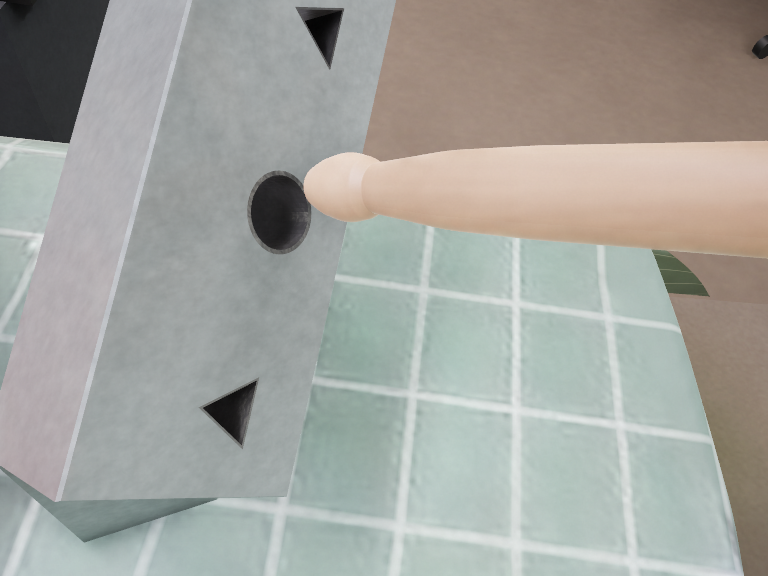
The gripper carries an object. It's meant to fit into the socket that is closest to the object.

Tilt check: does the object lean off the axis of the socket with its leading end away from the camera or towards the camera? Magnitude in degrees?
Towards, 1°
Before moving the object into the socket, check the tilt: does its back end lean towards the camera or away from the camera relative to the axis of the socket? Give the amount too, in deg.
Away, 1°
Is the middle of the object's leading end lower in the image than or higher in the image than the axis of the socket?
Higher
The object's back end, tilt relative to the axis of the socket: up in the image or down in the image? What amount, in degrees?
Down, 3°
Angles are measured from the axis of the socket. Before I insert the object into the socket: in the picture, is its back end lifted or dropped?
Dropped
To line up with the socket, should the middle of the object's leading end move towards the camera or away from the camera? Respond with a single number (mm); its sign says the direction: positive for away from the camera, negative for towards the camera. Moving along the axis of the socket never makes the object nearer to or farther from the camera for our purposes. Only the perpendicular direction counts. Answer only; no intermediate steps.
1.3
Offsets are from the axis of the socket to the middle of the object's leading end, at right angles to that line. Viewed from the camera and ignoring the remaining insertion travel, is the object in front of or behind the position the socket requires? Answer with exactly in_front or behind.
in_front
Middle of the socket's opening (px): (280, 212)
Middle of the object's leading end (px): (313, 186)
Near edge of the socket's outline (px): (250, 213)
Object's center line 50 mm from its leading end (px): (518, 192)
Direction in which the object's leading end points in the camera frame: [-0.77, -0.12, 0.62]
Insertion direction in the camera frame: [-0.76, -0.08, 0.65]
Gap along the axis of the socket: 12.9 mm
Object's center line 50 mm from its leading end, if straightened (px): (516, 179)
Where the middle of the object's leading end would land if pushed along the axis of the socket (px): (275, 187)
